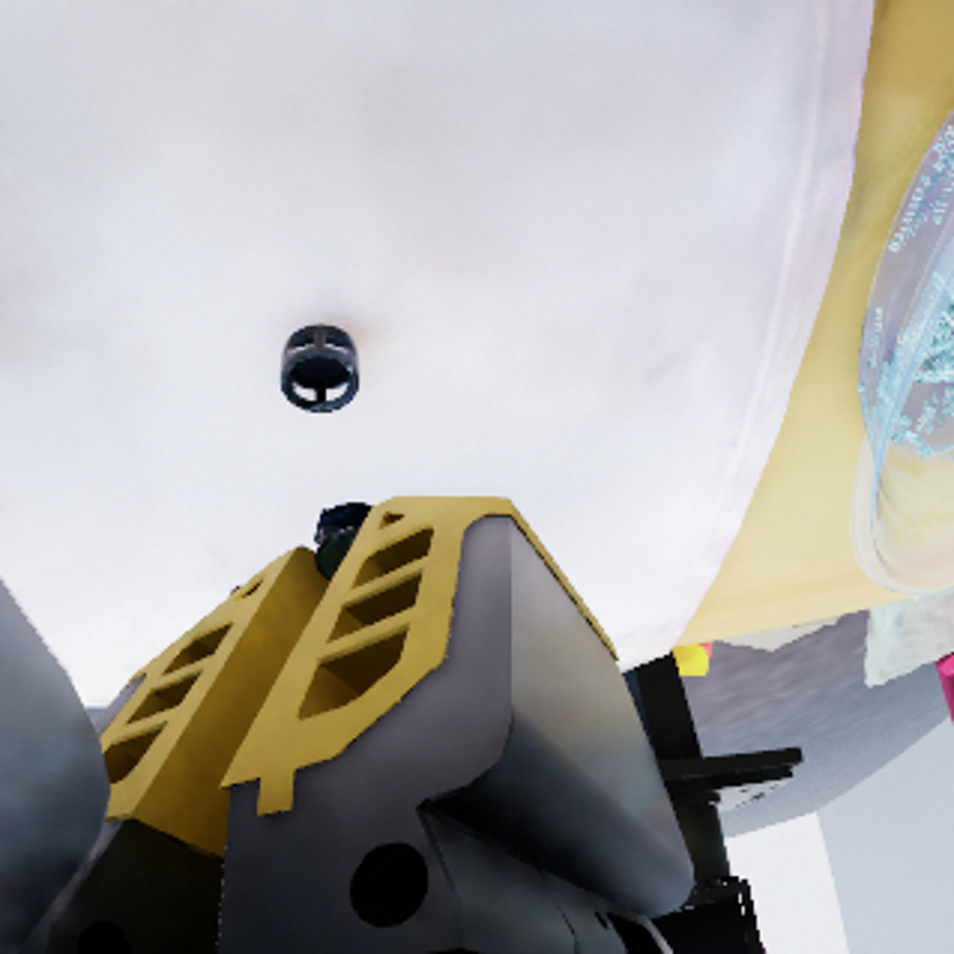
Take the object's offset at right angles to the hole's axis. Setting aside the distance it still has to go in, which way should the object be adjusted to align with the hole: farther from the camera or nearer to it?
Nearer
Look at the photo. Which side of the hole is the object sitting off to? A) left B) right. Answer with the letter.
B
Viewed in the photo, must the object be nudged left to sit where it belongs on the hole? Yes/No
Yes
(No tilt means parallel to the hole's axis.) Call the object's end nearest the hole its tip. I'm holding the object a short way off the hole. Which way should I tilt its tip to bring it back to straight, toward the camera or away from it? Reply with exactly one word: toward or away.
toward
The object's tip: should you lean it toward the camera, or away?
toward
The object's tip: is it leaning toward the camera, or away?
away
